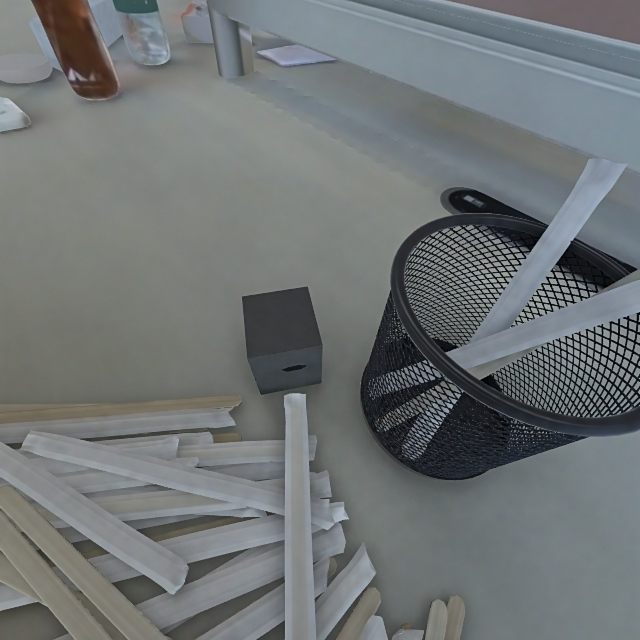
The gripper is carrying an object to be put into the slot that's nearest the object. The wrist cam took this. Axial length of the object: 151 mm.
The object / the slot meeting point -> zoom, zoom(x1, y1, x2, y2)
zoom(200, 350, 360, 510)
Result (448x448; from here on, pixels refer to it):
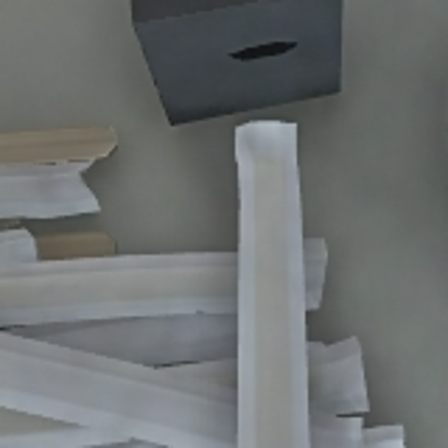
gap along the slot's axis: 14.2 mm
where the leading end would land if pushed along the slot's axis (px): [254, 51]
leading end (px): [266, 122]
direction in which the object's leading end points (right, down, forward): [-0.06, -0.81, 0.59]
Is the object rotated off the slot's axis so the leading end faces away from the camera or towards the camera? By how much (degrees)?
0°
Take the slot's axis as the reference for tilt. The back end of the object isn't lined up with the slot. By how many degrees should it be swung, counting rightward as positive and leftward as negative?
+9°
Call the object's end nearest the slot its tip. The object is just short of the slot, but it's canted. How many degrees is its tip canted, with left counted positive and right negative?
-9°
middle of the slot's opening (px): [262, 51]
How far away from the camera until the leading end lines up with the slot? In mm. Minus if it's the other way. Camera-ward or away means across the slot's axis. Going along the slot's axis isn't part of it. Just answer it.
0.6
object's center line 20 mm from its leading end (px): [268, 239]
